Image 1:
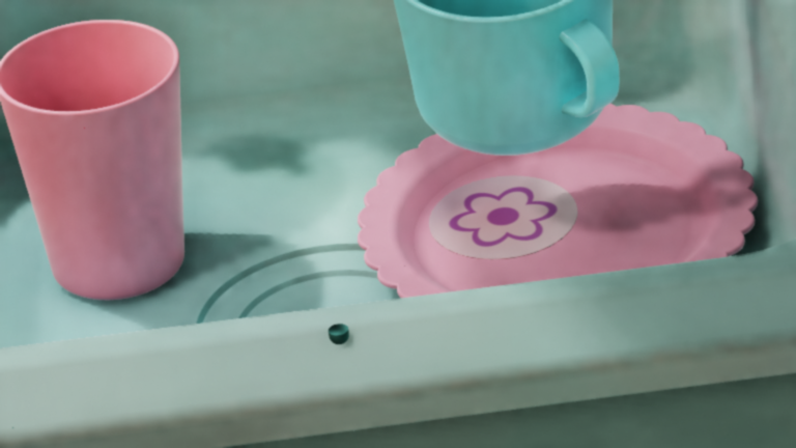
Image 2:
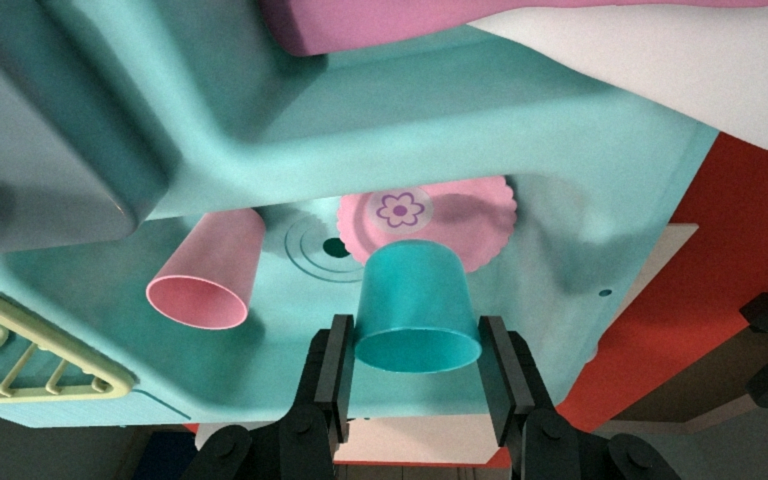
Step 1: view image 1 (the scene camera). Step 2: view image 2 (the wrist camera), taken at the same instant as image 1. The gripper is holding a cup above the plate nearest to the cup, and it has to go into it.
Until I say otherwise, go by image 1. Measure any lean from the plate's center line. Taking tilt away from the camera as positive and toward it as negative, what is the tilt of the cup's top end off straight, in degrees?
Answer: -6°
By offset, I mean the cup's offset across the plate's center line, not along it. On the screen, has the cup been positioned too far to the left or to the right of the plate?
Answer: It has been positioned too far to the left.
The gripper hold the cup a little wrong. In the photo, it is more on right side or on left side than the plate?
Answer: Left side
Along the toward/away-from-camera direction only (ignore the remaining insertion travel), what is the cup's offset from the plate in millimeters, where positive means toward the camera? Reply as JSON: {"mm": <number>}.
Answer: {"mm": -4}
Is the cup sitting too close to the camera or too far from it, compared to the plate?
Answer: Too far
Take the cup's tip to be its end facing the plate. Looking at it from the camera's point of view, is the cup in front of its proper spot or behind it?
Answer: behind
